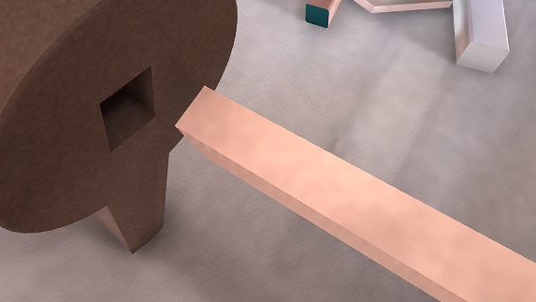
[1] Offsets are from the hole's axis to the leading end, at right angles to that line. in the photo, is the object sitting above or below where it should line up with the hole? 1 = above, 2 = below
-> 1
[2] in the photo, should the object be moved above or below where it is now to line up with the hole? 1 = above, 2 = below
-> 2
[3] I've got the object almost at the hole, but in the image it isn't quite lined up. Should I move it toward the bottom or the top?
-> bottom
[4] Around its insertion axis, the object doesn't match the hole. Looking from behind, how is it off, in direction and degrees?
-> Counter-clockwise by 19°
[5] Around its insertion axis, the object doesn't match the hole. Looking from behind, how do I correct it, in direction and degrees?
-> Clockwise by 19°
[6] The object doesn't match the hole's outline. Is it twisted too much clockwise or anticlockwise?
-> anticlockwise
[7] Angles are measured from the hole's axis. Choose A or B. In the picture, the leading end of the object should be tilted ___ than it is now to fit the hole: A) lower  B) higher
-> B
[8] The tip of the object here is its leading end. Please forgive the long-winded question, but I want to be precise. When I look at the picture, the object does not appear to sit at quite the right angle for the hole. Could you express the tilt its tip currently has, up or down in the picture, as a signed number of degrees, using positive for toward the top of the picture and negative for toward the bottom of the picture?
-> -8°
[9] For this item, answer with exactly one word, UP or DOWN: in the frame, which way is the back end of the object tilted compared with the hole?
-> UP
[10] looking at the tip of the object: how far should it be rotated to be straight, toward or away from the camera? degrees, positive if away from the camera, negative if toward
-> -13°
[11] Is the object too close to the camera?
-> No.
